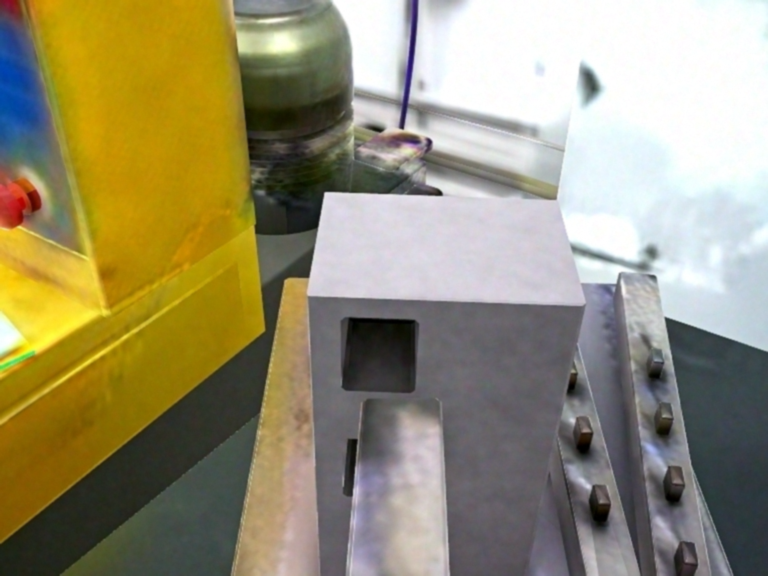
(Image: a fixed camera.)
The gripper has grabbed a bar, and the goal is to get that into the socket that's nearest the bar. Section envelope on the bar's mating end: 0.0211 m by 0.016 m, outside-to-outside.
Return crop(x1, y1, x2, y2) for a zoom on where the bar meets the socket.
crop(200, 186, 590, 576)
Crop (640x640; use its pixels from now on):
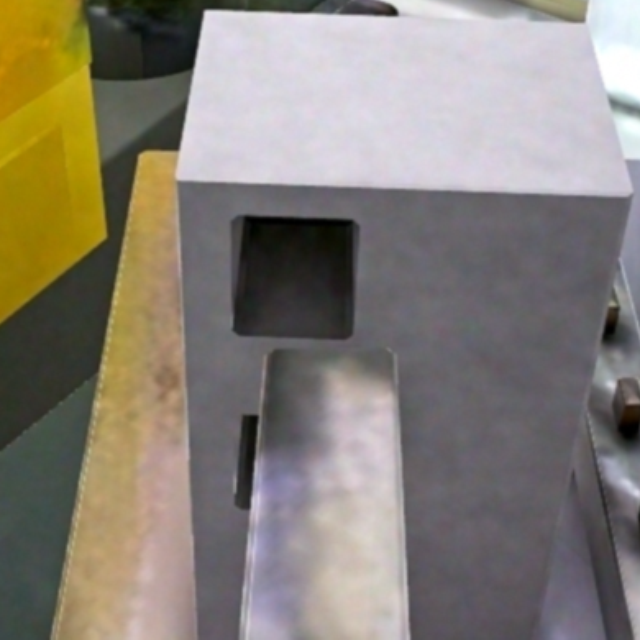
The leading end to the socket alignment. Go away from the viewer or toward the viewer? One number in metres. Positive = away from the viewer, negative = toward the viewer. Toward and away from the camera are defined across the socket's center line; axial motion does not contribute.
0.0005
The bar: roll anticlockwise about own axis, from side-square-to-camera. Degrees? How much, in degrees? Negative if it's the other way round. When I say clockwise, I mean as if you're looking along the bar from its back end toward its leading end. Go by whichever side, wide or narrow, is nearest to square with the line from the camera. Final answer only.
2
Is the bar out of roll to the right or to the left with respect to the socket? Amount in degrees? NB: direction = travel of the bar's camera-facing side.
Left, 4°
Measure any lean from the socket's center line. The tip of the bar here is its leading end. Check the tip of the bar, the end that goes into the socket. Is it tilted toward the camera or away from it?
Away from it
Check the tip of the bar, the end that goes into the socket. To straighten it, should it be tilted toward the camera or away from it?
Toward the camera
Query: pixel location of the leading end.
(332,410)
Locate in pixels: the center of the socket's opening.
(293,279)
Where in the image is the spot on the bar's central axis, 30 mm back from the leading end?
(329,597)
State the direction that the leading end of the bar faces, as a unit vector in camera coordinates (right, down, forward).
[0.03, -0.50, 0.86]
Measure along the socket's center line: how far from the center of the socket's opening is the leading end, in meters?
0.0247 m
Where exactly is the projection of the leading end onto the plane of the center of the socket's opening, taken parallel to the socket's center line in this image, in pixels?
(334,278)
